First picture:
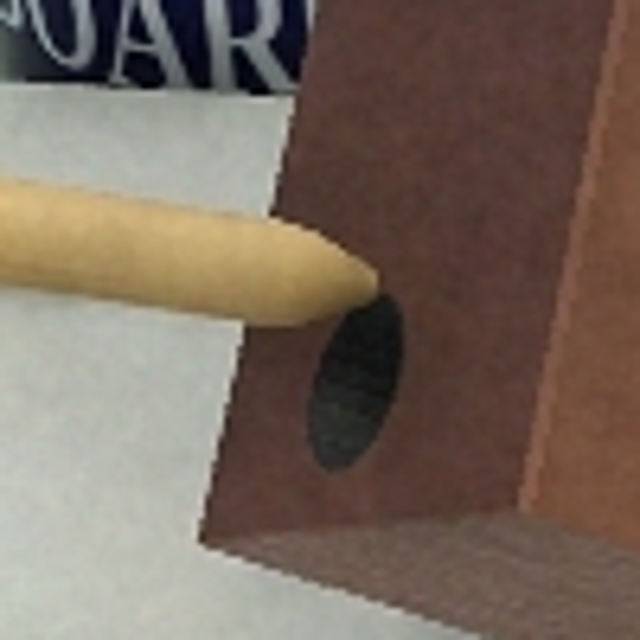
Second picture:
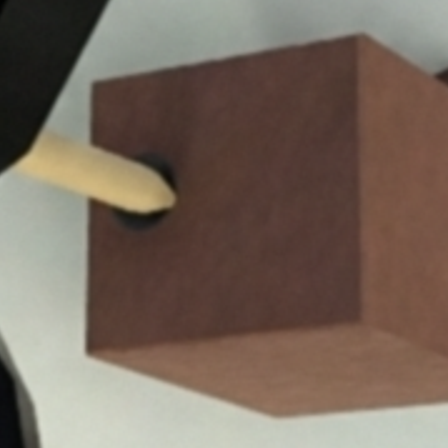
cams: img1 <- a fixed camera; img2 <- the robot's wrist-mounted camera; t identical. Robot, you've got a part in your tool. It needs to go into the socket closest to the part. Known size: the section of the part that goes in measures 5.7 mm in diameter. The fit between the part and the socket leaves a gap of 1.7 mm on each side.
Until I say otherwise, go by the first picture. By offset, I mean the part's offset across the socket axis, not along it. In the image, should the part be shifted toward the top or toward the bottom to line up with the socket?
Toward the bottom

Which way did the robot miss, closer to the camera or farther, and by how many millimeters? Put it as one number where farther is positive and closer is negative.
-1 mm

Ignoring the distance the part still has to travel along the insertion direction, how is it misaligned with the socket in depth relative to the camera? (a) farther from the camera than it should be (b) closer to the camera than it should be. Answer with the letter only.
b

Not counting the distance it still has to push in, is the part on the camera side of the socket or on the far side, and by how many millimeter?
On the camera side, 1 mm.

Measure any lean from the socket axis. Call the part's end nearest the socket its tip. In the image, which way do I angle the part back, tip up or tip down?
Tip down
